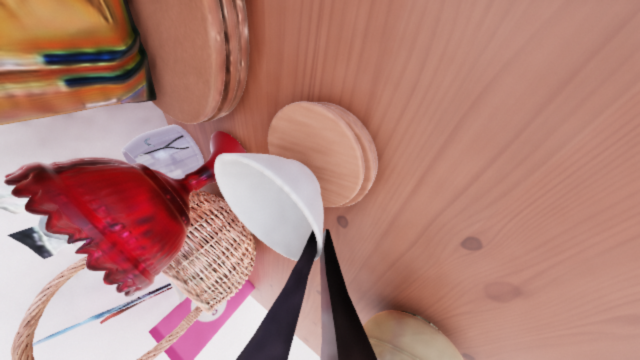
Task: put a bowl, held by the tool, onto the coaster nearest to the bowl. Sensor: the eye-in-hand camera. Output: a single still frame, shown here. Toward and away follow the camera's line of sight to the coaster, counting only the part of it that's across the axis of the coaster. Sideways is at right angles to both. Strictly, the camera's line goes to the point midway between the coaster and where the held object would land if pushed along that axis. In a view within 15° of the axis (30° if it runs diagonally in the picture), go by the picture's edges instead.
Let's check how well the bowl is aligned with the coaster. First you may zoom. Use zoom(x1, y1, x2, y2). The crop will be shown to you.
zoom(200, 20, 430, 250)
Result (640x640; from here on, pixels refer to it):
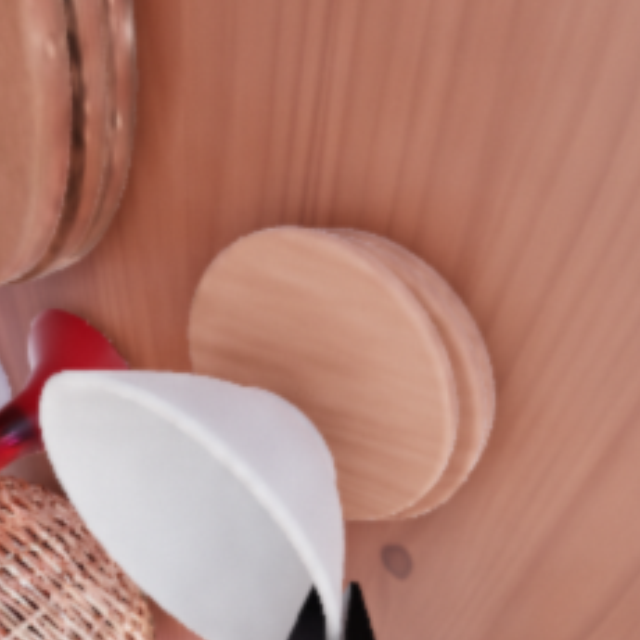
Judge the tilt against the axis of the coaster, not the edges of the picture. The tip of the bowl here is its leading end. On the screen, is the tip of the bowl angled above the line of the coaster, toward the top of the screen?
Yes
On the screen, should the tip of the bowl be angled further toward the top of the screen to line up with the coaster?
No
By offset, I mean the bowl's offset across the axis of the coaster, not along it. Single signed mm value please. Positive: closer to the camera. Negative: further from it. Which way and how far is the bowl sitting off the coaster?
-8
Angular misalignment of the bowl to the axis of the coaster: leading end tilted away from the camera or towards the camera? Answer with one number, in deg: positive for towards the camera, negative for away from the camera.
4
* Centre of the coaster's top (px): (302, 395)
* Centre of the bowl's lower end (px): (274, 449)
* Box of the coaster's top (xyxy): [186, 232, 450, 521]
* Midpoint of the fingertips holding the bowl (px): (334, 583)
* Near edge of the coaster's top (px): (408, 306)
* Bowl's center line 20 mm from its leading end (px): (227, 494)
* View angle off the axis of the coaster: 46 degrees
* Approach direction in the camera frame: [0.53, -0.50, 0.69]
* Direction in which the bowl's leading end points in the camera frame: [0.53, -0.56, 0.64]
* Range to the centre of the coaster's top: 15.3 cm
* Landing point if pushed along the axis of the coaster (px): (302, 426)
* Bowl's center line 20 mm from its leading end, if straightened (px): (226, 489)
